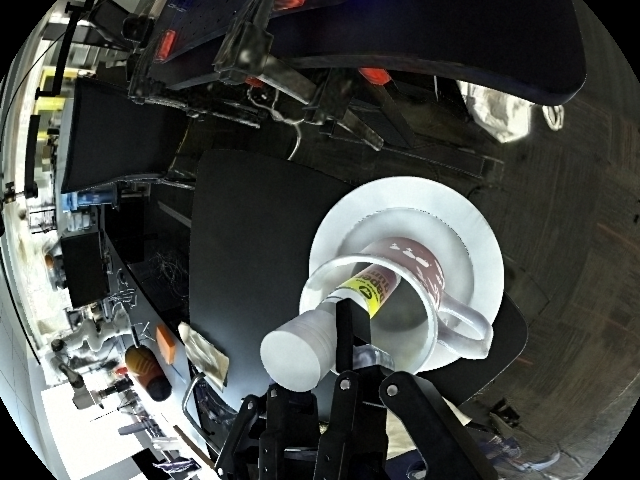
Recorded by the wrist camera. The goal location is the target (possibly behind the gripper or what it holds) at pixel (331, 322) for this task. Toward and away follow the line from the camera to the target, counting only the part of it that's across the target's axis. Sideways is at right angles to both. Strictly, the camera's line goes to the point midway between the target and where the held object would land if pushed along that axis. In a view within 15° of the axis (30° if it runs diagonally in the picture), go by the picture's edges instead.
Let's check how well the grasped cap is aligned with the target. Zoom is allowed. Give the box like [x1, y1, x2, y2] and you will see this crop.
[260, 270, 370, 380]
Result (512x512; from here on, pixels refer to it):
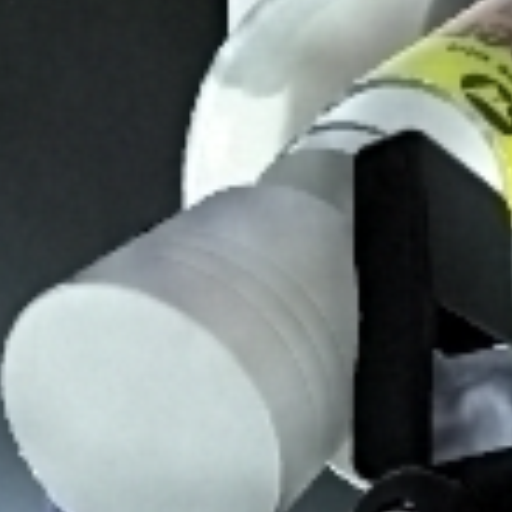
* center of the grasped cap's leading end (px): (278, 310)
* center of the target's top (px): (332, 244)
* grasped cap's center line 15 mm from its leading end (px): (211, 367)
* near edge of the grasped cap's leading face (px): (368, 235)
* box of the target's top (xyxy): [244, 148, 428, 335]
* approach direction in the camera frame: [0.51, -0.12, 0.85]
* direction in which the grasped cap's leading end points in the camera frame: [0.44, -0.05, 0.90]
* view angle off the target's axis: 38 degrees
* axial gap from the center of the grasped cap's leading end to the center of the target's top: 12.0 mm
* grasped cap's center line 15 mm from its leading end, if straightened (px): (202, 373)
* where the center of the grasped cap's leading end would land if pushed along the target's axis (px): (330, 266)
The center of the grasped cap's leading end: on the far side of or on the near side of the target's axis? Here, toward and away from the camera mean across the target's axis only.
far side
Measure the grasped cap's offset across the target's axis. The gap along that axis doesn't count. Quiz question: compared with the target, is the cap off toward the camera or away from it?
Away from it
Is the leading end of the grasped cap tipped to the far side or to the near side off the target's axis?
far side
